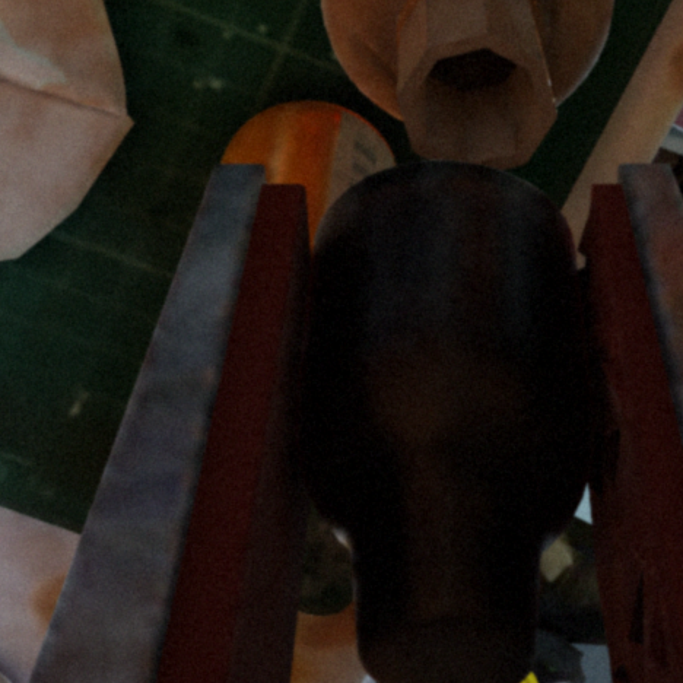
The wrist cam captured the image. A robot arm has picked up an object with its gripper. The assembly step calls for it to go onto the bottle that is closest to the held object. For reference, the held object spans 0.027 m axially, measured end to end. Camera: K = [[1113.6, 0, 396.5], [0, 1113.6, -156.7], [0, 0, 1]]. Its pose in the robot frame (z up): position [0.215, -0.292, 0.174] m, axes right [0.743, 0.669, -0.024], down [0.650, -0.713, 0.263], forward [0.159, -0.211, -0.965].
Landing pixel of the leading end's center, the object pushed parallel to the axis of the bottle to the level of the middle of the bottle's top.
x=439, y=110
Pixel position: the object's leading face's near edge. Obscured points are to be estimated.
x=435, y=156
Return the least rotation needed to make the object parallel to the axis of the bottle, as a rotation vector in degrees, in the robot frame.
[-12, -10, 0]
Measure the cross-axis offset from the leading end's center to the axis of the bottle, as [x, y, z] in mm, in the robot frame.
[2.3, 2.6, 0.0]
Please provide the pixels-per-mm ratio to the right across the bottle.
10.8
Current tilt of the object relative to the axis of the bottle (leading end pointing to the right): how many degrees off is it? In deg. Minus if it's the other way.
+2
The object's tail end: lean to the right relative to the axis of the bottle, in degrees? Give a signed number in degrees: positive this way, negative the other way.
-2
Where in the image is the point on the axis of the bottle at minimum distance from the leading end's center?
x=489, y=246
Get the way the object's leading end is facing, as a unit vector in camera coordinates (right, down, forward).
[0.03, -0.50, 0.86]
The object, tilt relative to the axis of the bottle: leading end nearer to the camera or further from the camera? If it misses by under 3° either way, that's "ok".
nearer
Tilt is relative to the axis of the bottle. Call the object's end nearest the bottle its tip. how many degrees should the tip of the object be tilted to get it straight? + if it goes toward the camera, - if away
-15°
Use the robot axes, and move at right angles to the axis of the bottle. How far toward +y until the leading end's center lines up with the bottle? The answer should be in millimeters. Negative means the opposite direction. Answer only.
+2.6
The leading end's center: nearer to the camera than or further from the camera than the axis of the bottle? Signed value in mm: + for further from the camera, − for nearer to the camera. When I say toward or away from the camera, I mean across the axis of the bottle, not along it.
+0.1
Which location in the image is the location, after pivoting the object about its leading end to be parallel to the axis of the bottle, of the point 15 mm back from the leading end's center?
x=447, y=399
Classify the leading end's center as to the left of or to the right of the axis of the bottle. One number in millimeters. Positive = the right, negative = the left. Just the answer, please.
-3.5
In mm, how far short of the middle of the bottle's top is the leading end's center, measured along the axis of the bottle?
21.1 mm
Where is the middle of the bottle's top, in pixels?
x=476, y=106
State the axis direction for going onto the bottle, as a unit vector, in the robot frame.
[0.00, 0.00, -1.00]
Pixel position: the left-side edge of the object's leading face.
x=314, y=252
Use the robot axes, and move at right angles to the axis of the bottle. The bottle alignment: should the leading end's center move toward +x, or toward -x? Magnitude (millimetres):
+x, 2.3 mm
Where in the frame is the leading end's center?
x=443, y=249
